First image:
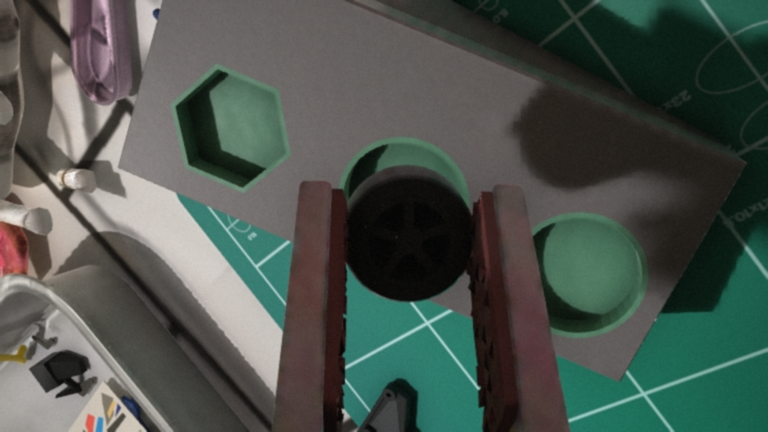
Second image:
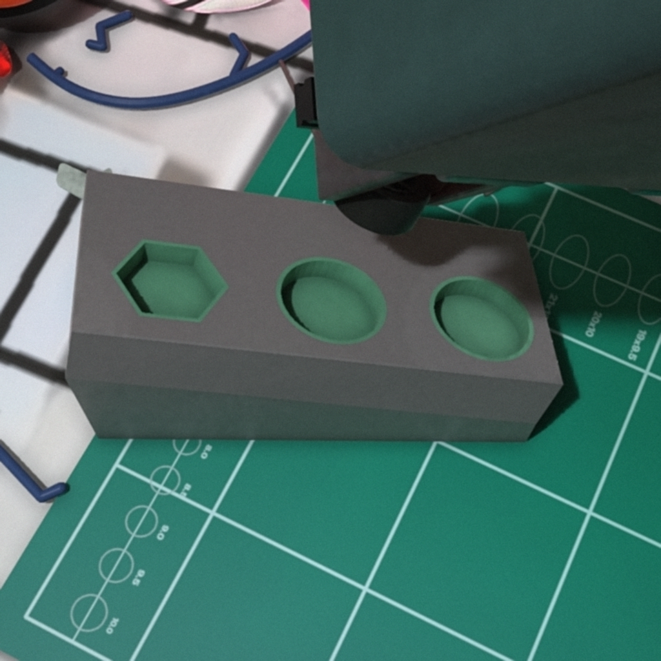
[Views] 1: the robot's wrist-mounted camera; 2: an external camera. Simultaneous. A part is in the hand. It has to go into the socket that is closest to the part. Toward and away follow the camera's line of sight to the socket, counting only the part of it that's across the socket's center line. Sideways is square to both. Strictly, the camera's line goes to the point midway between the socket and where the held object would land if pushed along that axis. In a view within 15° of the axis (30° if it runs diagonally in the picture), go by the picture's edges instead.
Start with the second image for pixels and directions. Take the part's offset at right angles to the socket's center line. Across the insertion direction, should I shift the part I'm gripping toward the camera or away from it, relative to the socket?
I should shift it toward the camera.

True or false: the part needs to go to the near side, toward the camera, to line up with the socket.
True

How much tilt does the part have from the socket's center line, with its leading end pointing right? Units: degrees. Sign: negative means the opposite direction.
-6

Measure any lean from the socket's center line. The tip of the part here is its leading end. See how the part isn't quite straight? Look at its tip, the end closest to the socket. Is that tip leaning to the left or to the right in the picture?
Left

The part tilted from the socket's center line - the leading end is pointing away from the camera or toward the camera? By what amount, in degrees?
toward, 10°

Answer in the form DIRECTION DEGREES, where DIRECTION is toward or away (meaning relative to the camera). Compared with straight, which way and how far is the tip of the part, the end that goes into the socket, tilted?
toward 10

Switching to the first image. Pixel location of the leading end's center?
(405,225)

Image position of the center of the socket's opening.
(402,202)

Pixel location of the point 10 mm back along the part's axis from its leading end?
(408,239)

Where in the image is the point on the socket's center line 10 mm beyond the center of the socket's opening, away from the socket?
(396,215)

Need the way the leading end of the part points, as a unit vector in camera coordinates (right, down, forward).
[-0.03, -0.25, 0.97]

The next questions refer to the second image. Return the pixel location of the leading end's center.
(371,205)

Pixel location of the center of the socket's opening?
(331,299)

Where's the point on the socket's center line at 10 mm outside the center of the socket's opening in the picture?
(341,275)

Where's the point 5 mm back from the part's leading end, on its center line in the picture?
(379,191)

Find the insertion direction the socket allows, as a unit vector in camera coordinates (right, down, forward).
[-0.26, 0.63, 0.73]

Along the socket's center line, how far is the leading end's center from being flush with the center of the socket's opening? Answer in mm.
30.8 mm

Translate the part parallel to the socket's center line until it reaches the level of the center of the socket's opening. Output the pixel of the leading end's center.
(339,284)

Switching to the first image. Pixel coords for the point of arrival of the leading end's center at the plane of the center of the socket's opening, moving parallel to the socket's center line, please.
(423,184)

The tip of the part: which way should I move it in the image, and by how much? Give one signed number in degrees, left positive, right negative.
-9°

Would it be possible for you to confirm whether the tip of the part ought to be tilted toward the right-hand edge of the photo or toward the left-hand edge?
It ought to be tilted toward the right-hand edge.
